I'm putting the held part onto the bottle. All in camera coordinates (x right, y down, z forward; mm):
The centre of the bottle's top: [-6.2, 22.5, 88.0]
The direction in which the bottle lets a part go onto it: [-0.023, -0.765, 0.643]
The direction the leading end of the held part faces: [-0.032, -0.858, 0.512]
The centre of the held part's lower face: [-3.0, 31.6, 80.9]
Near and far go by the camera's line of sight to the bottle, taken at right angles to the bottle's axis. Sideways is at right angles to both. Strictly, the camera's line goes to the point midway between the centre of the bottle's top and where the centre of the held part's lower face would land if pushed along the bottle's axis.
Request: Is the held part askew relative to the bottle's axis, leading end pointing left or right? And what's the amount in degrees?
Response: 1 degree left

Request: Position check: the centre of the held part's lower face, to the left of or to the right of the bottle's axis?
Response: right

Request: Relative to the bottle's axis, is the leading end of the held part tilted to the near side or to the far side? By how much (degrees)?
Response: 9 degrees to the near side
